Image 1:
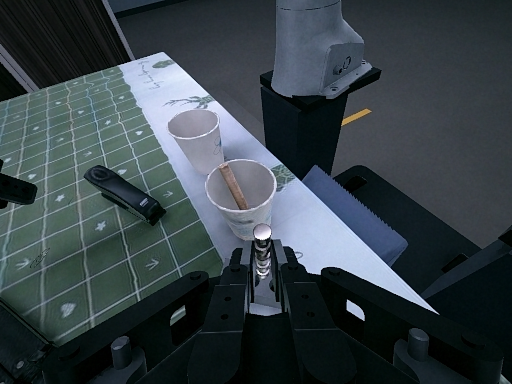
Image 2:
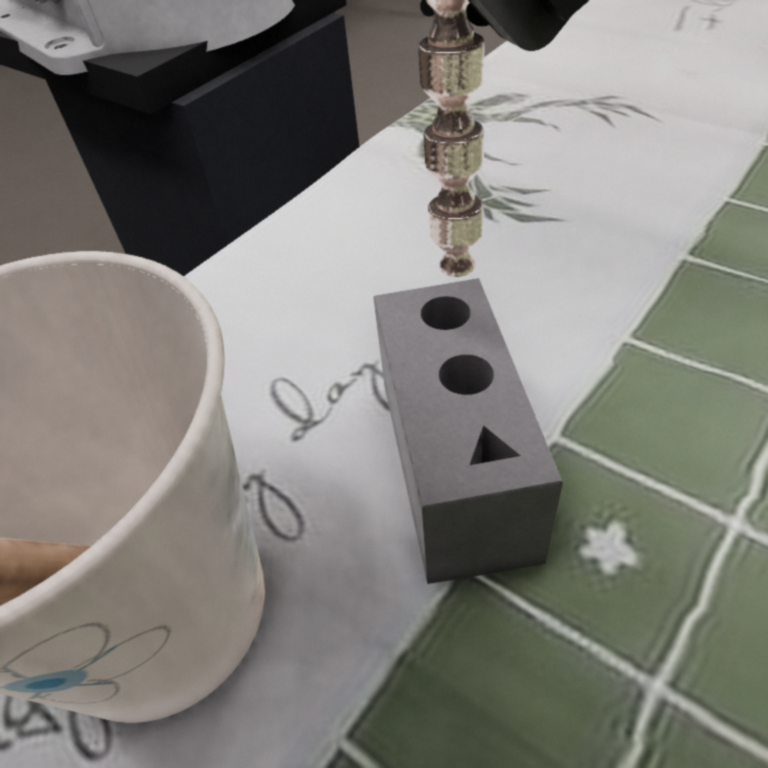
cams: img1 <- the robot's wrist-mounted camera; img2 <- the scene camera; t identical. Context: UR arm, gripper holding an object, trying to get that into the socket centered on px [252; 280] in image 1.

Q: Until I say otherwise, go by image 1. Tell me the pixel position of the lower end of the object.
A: x=262, y=275
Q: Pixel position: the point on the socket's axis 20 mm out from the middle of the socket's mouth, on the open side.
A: x=250, y=273
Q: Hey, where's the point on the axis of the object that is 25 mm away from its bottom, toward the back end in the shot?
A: x=262, y=264
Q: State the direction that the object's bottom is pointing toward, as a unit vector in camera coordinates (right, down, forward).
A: [0.03, 0.62, 0.78]
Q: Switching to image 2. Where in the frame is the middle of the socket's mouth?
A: x=466, y=374
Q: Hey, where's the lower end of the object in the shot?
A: x=457, y=267
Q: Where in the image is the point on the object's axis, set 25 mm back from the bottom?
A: x=454, y=162
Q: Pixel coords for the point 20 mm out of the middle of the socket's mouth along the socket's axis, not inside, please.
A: x=467, y=311
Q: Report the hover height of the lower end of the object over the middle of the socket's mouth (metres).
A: 0.0226
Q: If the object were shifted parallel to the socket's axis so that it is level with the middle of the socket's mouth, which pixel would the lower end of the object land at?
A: x=457, y=339
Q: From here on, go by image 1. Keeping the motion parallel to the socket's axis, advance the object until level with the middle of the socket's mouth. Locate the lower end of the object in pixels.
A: x=264, y=283
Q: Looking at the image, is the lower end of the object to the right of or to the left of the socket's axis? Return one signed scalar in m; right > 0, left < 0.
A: 0.0100
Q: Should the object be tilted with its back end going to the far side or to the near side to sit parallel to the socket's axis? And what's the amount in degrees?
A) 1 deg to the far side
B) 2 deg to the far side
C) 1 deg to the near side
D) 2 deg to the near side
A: B
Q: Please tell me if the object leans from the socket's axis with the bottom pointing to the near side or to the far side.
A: far side
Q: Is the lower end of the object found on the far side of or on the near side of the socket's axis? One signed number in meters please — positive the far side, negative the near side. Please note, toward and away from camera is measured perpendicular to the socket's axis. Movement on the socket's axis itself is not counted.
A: -0.0062
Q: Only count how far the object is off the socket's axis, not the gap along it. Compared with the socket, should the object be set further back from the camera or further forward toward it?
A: Further back
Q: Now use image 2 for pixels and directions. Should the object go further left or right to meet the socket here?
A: right
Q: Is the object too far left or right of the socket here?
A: left
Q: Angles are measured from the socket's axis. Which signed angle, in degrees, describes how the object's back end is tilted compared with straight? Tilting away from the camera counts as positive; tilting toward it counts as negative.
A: +4°
